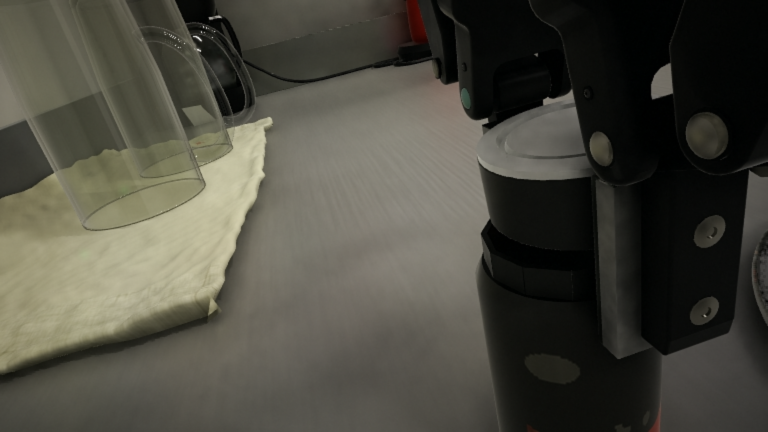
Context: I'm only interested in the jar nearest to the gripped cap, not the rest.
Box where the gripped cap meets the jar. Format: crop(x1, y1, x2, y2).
crop(368, 0, 768, 400)
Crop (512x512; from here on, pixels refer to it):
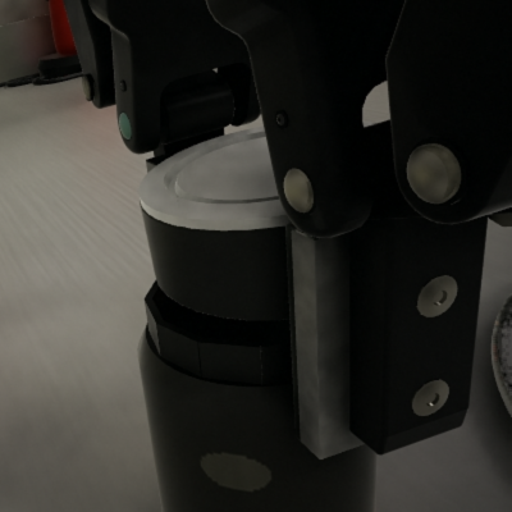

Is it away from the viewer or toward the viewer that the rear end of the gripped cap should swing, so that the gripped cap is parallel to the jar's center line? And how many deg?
Away, 2°

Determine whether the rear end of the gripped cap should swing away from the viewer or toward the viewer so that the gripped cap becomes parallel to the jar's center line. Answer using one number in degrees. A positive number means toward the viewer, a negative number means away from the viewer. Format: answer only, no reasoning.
-2

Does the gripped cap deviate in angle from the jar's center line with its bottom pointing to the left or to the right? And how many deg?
Right, 3°

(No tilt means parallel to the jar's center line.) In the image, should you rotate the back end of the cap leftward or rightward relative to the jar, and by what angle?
Rightward, 3°

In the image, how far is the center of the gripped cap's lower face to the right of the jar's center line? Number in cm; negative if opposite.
0.49

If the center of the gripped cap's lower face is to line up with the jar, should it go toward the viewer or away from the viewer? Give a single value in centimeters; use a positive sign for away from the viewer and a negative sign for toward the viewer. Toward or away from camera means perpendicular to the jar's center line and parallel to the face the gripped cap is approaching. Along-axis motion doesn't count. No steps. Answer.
-0.28

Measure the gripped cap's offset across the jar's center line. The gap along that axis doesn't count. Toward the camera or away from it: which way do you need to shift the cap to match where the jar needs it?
Toward
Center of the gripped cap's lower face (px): x=276, y=254
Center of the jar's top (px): x=247, y=290
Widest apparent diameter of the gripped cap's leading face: 265 px
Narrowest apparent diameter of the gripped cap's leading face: 115 px
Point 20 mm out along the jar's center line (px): x=240, y=181
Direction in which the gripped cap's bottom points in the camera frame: [0.28, 0.86, 0.42]

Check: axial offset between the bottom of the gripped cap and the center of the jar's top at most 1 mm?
No
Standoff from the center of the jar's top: 0.53 cm
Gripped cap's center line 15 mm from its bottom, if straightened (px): x=272, y=171
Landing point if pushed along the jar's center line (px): x=277, y=281
